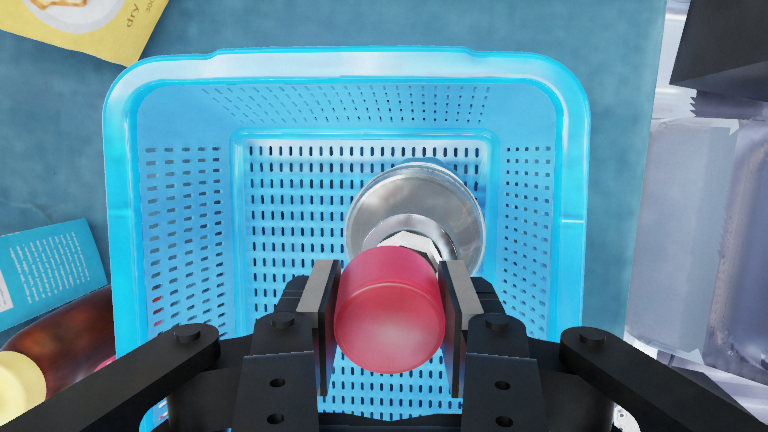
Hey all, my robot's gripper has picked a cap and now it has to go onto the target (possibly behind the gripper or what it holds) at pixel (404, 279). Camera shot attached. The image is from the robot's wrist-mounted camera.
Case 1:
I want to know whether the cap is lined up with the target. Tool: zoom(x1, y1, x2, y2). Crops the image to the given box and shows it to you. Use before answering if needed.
zoom(290, 200, 460, 370)
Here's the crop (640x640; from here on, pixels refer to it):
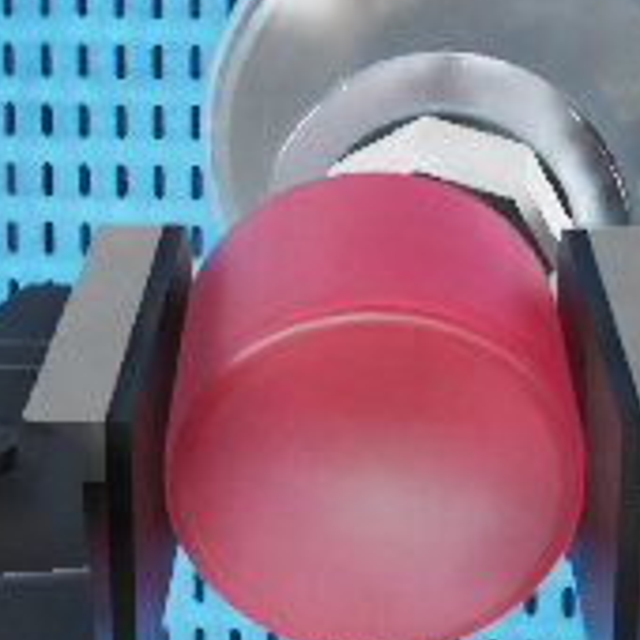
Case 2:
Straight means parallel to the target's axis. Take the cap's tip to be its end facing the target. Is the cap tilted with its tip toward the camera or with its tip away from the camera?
It's tilted 12° with its tip toward the camera.
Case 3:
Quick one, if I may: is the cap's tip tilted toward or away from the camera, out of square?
Toward
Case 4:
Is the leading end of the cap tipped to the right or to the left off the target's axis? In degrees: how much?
Left, 9 deg
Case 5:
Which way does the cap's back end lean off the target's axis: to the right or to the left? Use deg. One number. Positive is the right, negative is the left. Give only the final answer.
9
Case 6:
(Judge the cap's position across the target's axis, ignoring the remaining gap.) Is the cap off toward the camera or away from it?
away
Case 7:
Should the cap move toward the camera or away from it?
toward
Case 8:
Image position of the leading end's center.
(370, 342)
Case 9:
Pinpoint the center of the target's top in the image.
(429, 300)
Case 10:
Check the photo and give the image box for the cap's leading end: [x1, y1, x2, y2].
[182, 172, 558, 501]
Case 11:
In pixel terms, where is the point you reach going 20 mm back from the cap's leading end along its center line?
(375, 485)
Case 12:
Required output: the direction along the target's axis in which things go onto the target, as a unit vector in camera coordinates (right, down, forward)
[0.09, -0.13, 0.99]
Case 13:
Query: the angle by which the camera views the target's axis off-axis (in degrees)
15 deg
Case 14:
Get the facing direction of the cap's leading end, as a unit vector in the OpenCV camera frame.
[-0.01, -0.37, 0.93]
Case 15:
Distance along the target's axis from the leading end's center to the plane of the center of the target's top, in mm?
Hard to tell when looking along the axis: about 0 to 15 mm. A look from the side would help.
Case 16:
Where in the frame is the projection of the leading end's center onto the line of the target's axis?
(426, 314)
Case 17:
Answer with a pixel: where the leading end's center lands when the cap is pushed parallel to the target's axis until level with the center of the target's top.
(375, 327)
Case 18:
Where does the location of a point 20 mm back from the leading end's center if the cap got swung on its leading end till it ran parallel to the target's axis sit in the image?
(346, 421)
